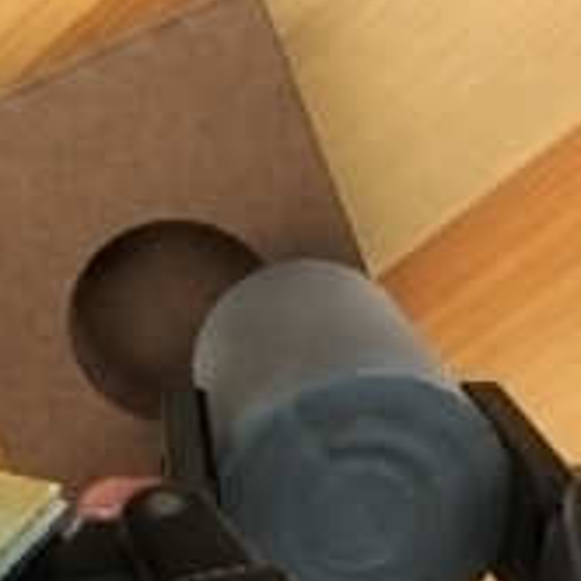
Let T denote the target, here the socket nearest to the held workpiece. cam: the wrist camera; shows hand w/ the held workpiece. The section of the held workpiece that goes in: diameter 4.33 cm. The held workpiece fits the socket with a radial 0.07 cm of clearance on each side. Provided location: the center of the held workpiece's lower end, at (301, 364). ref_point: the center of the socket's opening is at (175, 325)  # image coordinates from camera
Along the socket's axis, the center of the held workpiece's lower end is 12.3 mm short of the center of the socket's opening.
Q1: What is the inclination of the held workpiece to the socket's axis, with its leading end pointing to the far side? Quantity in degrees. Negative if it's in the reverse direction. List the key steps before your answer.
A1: Leading end at (301, 364)
50 mm back along its center line: (347, 479)
If it were straight, that would be at (342, 485)
The difference has a component of 5.2 px to the near side
At about 5.76 px/mm, that's 5.2 / 5.76 = 0.9 mm
Its tail end leans asin(0.9 / 50) = 1° that way, so its leading end points to the far side
=> 1
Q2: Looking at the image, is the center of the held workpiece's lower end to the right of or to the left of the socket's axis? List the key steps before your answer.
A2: Leading end at (301, 364), socket at (175, 325)
Gap along the axis ≈ 12.3 mm
Pushed straight in, it lands at (294, 343)
Its miss has a component of 113.6 px right
Scale that way ≈ 4.79 px/mm
Offset = 113.6 / 4.79 = 23.7 mm
=> Right
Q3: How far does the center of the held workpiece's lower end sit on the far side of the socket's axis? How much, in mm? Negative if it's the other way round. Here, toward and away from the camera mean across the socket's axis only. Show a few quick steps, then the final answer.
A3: Leading end at (301, 364), socket at (175, 325)
Gap along the axis ≈ 12.3 mm
Pushed straight in, it lands at (294, 343)
Its miss has a component of 39.6 px to the far side
Scale that way ≈ 4.49 px/mm
Offset = 39.6 / 4.49 = 8.8 mm
=> 8.8
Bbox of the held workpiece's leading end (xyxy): [193, 259, 409, 463]
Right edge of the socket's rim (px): (282, 305)
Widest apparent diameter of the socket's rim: 215 px
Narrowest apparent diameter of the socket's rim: 202 px
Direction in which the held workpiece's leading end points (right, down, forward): [-0.04, -0.35, 0.94]
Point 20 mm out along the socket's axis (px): (176, 360)
